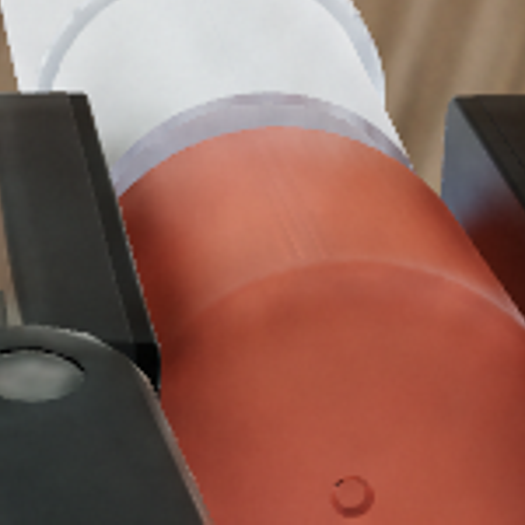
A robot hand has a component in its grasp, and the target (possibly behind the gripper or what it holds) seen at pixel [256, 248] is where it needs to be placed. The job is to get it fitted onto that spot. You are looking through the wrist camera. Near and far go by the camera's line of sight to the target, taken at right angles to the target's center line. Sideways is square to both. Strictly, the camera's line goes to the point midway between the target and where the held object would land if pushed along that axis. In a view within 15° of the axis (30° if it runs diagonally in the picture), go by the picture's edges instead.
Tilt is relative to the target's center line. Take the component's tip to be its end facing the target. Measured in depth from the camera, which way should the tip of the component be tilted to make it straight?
Toward the camera
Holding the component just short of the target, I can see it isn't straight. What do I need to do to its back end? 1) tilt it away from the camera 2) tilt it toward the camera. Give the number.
1
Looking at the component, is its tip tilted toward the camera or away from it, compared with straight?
away
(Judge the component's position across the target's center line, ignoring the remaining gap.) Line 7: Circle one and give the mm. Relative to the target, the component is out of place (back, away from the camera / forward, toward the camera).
Back, away from the camera, 2.9 mm
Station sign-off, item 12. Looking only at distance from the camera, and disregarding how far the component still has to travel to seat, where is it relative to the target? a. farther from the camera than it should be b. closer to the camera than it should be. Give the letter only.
a
